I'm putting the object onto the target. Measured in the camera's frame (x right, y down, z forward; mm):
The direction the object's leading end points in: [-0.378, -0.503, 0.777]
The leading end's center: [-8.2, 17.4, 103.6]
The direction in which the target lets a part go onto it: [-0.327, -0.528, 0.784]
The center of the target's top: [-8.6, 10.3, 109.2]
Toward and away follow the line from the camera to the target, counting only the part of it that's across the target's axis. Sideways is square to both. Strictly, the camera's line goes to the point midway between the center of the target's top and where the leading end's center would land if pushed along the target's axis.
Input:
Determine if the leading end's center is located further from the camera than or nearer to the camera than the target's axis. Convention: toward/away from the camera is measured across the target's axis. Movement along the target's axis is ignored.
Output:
further
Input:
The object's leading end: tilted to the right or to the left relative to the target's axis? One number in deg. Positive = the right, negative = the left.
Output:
-3
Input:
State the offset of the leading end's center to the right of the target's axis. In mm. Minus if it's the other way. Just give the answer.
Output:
-3.0
